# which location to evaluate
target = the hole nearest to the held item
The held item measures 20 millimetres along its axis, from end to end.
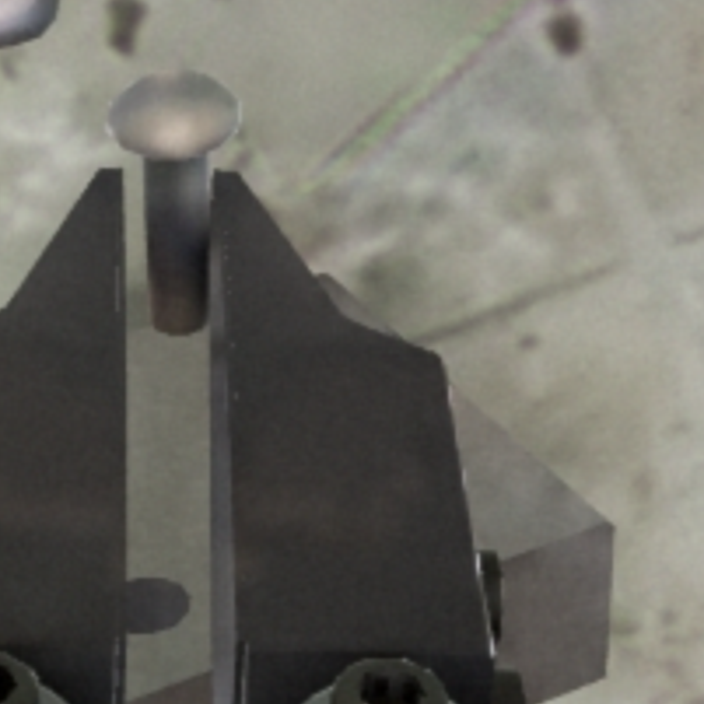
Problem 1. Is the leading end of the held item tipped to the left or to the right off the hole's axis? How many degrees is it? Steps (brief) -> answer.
Leading end at x=180, y=316
20 mm back along its center line: x=174, y=93
If it were straight, that would be at x=171, y=70
The difference has a component of 1.7 px to the right
At about 14.62 px/mm, that's 1.7 / 14.62 = 0.1 mm
Its back end leans asin(0.1 / 20) = 0° that way
Answer: 0°
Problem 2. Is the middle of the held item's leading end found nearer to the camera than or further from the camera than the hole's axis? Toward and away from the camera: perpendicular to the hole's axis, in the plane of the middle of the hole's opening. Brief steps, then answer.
Leading end at x=180, y=316, hole at x=145, y=605
Gap along the axis ≈ 27.4 mm
Pushed straight in, it lands at x=192, y=616
Its miss has a component of 13.3 px nearer to the camera
Scale that way ≈ 8.24 px/mm
Offset = 13.3 / 8.24 = 1.6 mm
Answer: Nearer
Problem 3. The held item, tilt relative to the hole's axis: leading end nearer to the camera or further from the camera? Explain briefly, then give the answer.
If it were straight, the held item would be seen about 58° from end-on
It's seen about 49° from end-on
Its back end leans 58 - 49 = 9° nearer to the camera, so its leading end points further from the camera
Answer: Further
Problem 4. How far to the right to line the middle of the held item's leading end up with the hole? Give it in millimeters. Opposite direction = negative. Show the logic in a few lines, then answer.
Leading end at x=180, y=316, hole at x=145, y=605
Gap along the axis ≈ 27.4 mm
Pushed straight in, it lands at x=192, y=616
Its miss has a component of 46.1 px to the right
Scale that way ≈ 12.88 px/mm
Offset = 46.1 / 12.88 = 3.6 mm
Answer: -3.6
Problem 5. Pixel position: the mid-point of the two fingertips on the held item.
x=166, y=185
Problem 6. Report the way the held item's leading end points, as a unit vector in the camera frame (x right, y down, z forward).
[0.02, 0.81, 0.58]
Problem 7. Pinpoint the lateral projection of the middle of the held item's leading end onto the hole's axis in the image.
x=131, y=306
